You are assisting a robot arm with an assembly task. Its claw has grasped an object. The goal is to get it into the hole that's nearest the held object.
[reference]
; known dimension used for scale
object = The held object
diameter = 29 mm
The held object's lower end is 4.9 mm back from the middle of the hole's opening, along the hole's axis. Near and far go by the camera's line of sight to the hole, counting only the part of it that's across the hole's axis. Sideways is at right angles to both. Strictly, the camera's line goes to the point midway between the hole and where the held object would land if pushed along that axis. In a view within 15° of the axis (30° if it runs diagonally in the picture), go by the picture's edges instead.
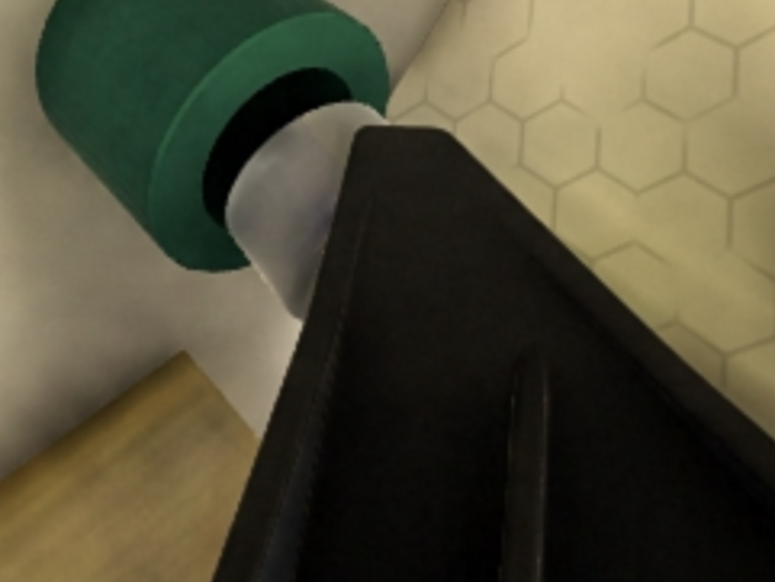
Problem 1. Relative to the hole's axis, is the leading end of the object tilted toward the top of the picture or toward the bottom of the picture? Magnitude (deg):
8° up

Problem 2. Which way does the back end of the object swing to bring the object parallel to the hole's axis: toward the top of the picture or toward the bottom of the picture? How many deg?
8° up

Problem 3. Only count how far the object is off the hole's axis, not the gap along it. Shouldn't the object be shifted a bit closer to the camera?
Yes

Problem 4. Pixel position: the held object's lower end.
(306, 176)

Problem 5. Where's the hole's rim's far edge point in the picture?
(321, 186)

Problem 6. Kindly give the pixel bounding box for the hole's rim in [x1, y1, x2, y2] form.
[201, 67, 353, 231]

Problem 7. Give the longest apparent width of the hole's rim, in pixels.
192

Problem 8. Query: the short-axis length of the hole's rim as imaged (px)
112

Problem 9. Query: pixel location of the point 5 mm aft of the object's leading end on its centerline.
(325, 197)

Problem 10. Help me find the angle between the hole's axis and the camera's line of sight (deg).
54

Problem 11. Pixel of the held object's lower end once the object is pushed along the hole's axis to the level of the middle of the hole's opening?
(286, 159)
